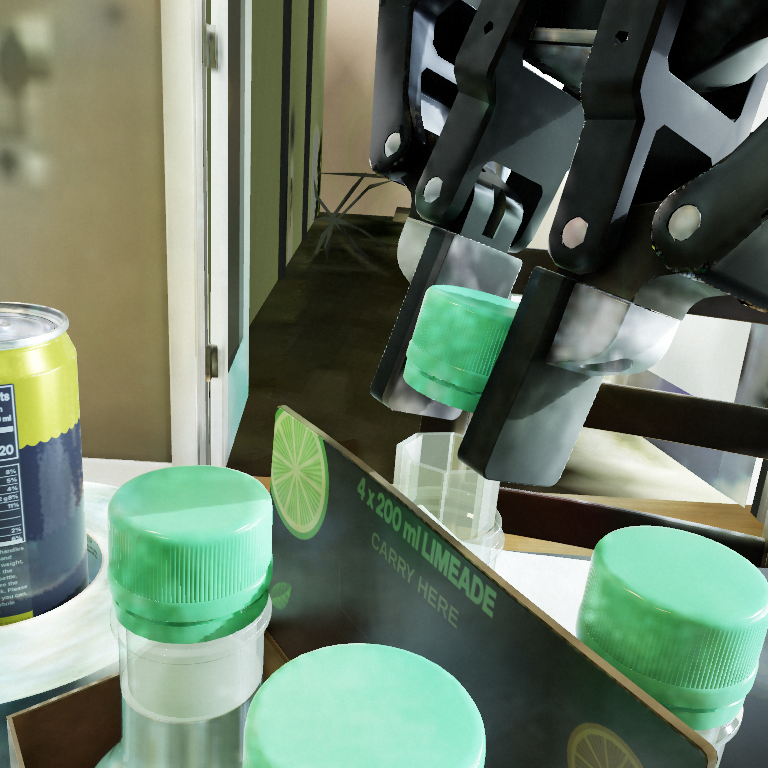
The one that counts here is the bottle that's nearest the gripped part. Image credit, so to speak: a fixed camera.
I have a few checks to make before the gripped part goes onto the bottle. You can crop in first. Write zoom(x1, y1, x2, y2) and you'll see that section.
zoom(290, 220, 540, 470)
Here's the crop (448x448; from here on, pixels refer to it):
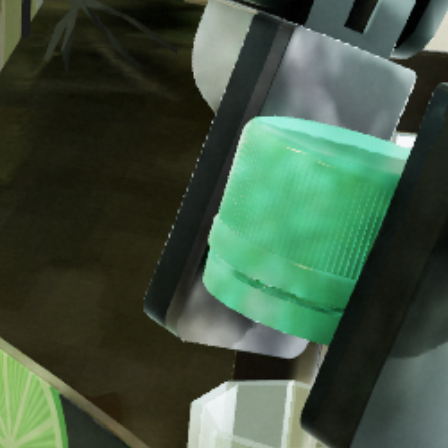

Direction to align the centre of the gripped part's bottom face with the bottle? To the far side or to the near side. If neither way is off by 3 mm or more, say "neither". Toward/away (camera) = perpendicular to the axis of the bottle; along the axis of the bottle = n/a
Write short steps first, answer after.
Leading end at [312, 309], bottle at [285, 415]
Gap along the axis ≈ 11.3 mm
Pushed straight on, it lands at [301, 403]
Its miss has a component of 13.4 px to the far side
Scale that way ≈ 3.58 px/mm
Offset = 13.4 / 3.58 = 3.7 mm
Answer: Near side

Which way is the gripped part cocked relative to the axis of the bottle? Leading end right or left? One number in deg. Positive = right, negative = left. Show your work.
Leading end at [312, 309]
10 mm back along its center line: [338, 223]
If it were straight, that would be at [322, 221]
The difference has a component of 16.5 px right
At about 9.38 px/mm, that's 16.5 / 9.38 = 1.8 mm
Its rear end leans asin(1.8 / 10) = 10° that way, so its leading end points left
Answer: -10

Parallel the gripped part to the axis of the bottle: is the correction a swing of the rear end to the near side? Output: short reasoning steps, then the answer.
If it were straight, the gripped part would be seen about 71° from end-on
It's seen about 75° from end-on
Its rear end leans 75 - 71 = 4° to the far side, so its leading end points to the near side
Answer: Yes

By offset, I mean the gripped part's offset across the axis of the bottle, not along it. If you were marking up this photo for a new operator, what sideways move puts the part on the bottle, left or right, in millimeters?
Left, 1.6 mm
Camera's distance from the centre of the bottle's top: 15.8 cm
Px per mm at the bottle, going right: 9.2
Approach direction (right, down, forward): [-0.07, 0.94, 0.33]
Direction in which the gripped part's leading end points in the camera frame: [-0.26, 0.93, 0.27]
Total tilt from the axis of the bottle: 11°
